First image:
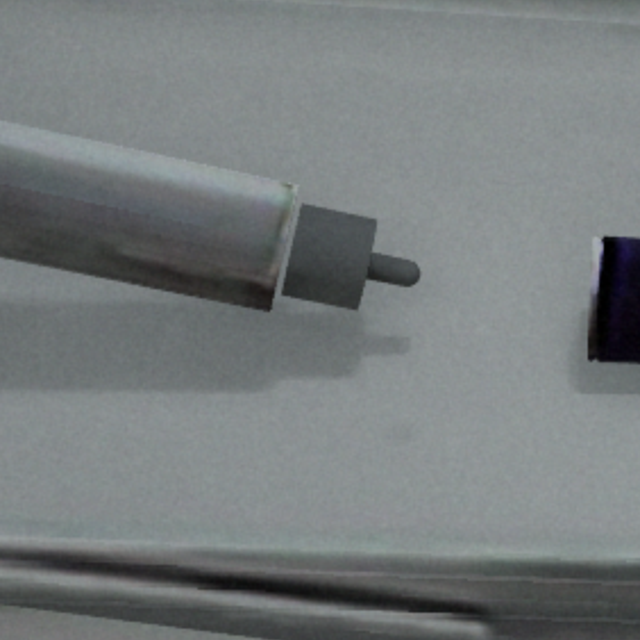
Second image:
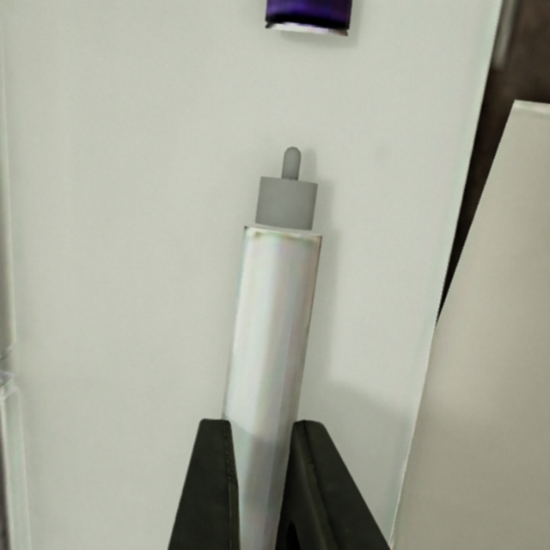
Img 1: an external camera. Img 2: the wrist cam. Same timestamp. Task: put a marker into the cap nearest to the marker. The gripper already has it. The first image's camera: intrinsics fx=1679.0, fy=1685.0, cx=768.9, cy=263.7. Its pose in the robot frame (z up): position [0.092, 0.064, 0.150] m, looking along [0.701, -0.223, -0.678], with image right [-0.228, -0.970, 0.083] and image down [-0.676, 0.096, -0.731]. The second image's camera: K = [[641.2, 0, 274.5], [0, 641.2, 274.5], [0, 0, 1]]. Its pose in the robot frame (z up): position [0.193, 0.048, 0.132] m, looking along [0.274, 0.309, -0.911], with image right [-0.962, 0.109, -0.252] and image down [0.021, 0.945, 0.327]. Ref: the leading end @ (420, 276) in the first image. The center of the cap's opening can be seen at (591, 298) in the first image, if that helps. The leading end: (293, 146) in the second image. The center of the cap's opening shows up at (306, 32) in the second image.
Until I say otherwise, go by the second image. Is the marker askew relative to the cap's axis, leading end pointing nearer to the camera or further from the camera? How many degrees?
15° further
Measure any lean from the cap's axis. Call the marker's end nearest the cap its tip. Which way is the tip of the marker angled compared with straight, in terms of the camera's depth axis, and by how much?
Away from the camera, 15°
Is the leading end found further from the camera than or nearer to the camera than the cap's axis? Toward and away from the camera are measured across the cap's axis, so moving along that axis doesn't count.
Nearer
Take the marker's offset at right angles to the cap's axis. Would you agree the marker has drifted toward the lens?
Yes
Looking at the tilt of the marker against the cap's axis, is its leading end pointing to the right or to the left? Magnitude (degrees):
1° right
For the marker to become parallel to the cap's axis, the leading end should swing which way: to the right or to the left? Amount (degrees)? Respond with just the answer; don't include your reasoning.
1° left
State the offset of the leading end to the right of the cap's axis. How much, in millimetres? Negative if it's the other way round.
0
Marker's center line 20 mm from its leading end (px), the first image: (216, 233)
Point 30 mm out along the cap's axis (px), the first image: (293, 284)
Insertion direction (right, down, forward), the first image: [1.00, 0.05, 0.07]
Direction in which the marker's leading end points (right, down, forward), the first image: [0.94, 0.21, 0.26]
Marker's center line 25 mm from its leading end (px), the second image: (273, 300)
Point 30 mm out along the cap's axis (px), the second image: (286, 220)
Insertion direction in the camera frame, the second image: [0.09, -0.93, -0.36]
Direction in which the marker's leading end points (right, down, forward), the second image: [0.13, -0.99, -0.11]
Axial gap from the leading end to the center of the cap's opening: 17 mm
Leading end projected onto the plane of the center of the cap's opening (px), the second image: (305, 32)
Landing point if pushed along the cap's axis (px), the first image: (591, 284)
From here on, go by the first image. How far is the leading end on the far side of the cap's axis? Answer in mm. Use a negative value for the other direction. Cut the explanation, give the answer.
-2
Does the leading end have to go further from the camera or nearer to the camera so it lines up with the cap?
Further
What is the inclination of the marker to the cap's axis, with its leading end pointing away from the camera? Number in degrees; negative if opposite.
+11
